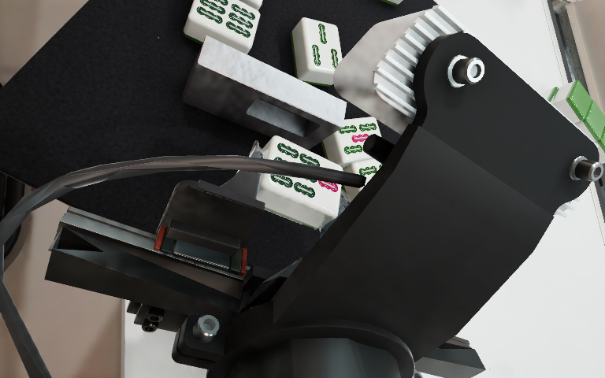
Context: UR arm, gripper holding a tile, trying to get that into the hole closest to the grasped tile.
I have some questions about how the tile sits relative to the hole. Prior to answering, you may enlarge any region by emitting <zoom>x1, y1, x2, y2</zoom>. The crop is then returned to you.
<zoom>190, 20, 470, 300</zoom>
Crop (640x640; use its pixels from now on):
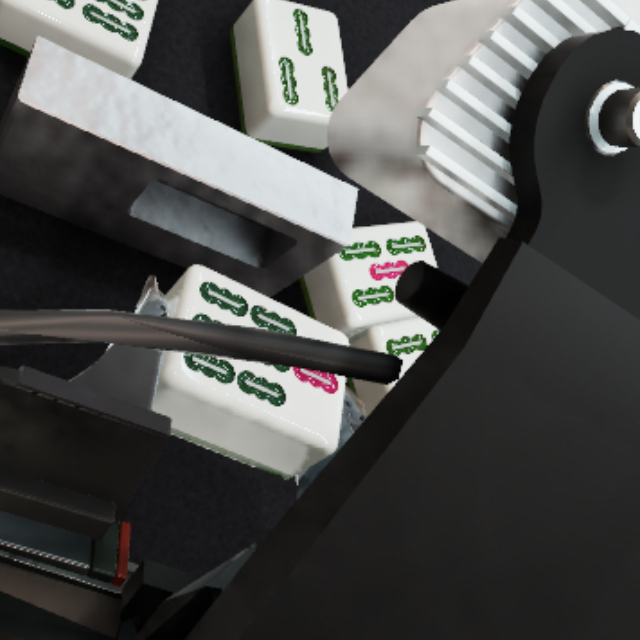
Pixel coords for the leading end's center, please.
x=254, y=318
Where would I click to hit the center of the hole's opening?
x=212, y=227
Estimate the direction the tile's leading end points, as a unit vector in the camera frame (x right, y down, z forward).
[0.15, -0.84, 0.52]
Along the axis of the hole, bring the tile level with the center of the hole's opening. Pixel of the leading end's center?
x=278, y=190
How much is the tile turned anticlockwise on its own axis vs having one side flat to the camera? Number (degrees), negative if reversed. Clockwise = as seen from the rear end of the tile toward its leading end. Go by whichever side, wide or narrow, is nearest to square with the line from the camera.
-23
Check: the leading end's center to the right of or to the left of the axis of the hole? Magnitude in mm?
15.5 mm right
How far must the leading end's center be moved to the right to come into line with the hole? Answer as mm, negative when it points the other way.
-15.5
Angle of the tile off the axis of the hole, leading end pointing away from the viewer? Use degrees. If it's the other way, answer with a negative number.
12
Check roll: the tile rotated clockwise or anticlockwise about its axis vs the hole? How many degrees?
0°
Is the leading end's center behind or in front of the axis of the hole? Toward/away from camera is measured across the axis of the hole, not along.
In front
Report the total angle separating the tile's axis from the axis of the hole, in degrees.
12
